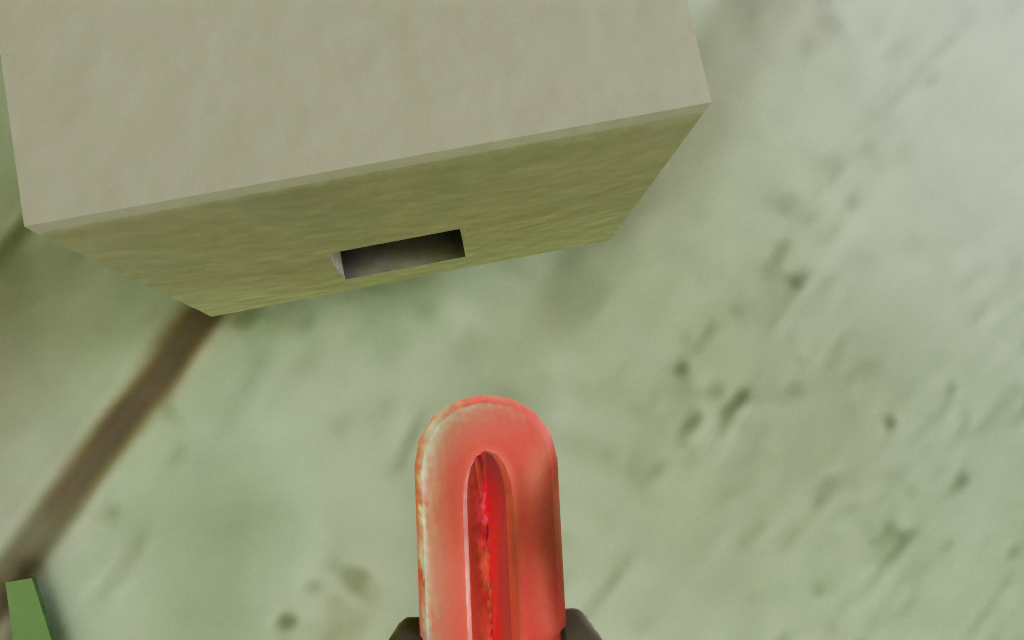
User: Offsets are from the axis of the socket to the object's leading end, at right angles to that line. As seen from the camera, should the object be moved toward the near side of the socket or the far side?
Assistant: far

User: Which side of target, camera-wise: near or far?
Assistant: Near.

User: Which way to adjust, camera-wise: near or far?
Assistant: Far.

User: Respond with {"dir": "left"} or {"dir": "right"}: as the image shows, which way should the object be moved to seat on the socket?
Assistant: {"dir": "left"}

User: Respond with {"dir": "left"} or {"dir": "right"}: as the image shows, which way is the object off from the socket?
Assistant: {"dir": "right"}

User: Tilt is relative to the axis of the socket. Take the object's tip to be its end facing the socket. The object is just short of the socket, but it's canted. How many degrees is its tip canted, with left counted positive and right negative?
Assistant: -9°

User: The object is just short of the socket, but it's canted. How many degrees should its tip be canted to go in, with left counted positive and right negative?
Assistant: +9°

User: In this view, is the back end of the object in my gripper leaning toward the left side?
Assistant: Yes
